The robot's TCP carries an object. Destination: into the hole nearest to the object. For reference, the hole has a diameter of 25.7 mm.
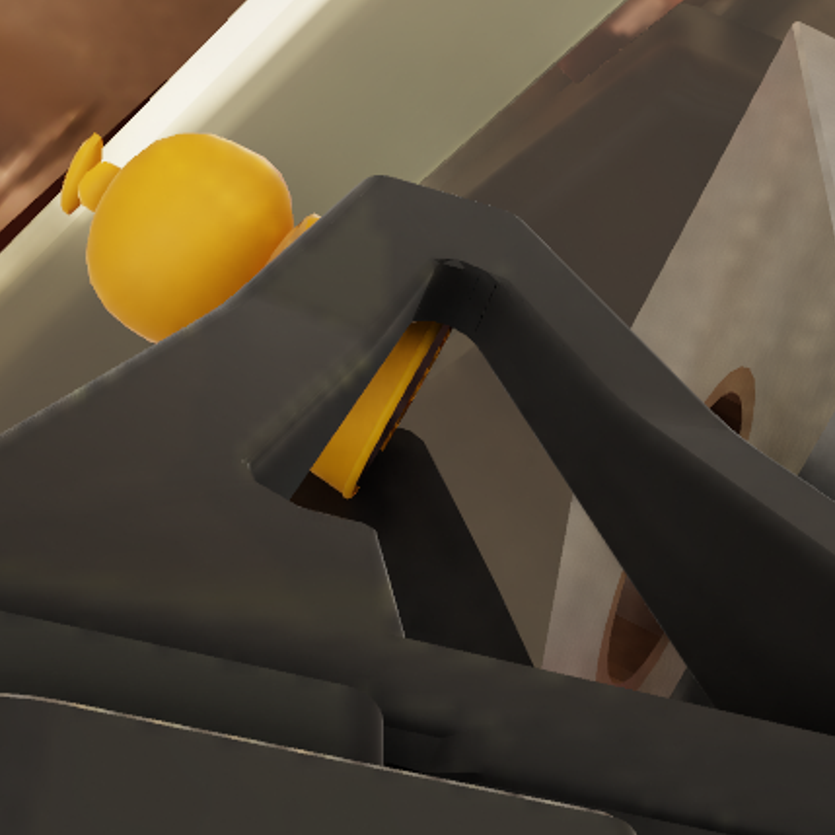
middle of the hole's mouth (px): (673, 532)
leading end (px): (420, 376)
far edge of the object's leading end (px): (424, 380)
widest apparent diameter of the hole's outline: 314 px
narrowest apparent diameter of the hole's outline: 64 px
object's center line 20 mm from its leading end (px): (222, 258)
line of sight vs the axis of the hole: 78°
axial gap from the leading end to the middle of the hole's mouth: 25.3 mm
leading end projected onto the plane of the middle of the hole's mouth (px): (687, 511)
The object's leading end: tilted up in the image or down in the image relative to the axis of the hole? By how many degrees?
4° down
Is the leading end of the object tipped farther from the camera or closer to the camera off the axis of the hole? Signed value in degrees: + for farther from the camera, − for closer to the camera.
-4
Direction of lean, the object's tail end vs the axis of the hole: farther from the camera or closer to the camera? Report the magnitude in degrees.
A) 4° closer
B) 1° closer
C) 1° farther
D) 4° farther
D
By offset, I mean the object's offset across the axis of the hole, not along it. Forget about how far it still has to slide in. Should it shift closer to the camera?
No
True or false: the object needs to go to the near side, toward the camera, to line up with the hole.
False
